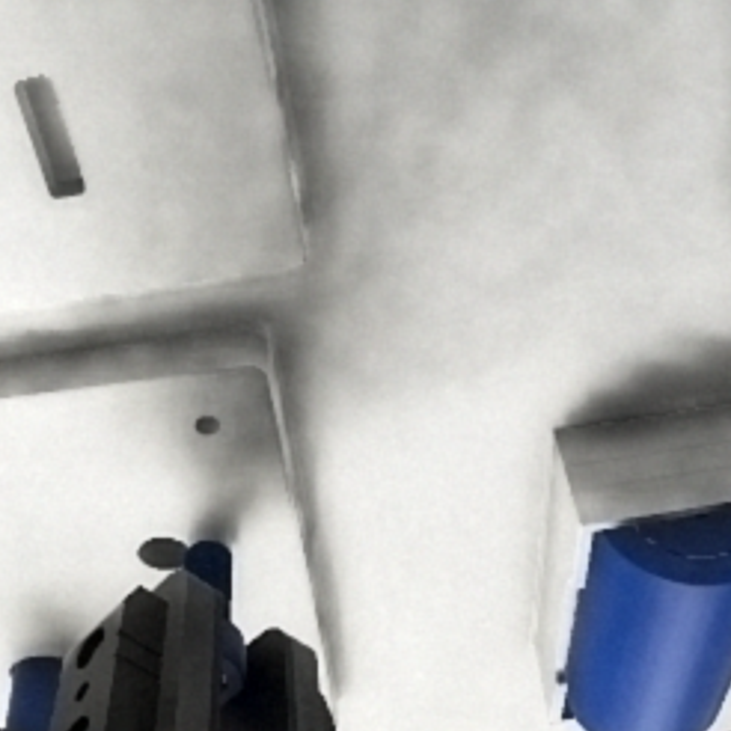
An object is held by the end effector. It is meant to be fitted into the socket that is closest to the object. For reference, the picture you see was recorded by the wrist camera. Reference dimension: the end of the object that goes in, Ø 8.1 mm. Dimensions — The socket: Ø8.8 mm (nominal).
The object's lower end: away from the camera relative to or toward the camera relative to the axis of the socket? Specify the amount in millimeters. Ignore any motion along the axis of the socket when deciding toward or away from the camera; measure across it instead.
3.1 mm toward
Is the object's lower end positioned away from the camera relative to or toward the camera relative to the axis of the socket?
toward
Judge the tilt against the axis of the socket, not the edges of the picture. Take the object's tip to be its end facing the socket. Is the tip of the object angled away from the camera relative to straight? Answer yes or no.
yes
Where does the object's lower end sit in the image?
(207, 556)
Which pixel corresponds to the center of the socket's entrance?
(164, 554)
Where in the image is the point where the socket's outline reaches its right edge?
(190, 555)
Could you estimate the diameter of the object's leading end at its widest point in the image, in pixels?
49
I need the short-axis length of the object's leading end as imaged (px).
37
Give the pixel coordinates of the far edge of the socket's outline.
(163, 570)
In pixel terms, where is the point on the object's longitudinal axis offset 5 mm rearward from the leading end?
(206, 576)
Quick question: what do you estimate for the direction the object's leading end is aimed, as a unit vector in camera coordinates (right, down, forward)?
[0.08, -0.50, 0.86]
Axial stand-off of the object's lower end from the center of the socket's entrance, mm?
2.5 mm
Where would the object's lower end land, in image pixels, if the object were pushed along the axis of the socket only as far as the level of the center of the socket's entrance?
(208, 544)
